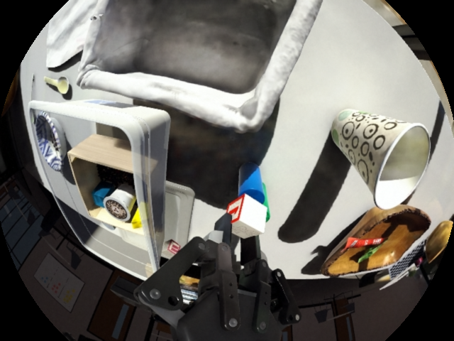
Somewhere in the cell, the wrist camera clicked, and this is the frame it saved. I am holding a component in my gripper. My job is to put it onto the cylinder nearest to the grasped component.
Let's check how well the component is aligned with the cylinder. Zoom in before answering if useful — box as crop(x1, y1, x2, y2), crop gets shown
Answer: crop(210, 160, 310, 260)
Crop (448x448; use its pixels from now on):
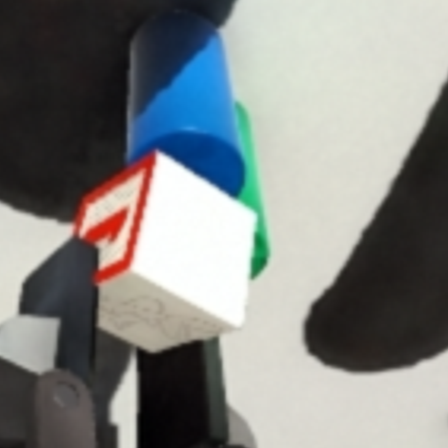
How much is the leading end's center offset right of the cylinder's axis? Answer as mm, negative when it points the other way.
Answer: -4.5
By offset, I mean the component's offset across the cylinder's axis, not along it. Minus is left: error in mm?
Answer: -4.5 mm
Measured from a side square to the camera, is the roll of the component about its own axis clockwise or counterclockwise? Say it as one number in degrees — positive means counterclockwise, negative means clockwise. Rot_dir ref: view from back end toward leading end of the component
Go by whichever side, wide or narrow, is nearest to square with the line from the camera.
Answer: -32.6
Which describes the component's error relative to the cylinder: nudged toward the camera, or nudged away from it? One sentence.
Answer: It's nudged away from the camera.
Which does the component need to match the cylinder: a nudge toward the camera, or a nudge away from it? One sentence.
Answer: It needs a nudge toward the camera.
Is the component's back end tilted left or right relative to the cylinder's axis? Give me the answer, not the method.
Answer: Left
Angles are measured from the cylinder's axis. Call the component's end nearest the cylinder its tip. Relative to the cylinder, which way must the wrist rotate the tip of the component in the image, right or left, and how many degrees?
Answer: Left, 10.4 degrees
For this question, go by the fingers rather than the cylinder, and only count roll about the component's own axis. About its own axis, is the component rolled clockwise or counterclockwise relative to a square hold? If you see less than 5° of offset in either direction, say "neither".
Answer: neither
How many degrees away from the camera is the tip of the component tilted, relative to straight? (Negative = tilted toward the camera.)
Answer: -12.2°
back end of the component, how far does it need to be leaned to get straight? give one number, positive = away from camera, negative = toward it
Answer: -12.2°
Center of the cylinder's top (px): [186, 178]
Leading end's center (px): [168, 205]
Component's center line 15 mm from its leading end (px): [157, 258]
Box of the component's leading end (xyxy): [82, 148, 258, 252]
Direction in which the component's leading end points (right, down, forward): [0.25, -0.67, 0.70]
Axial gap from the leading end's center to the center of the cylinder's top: 7.5 mm
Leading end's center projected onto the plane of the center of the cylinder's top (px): [168, 184]
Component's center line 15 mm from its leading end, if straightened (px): [168, 251]
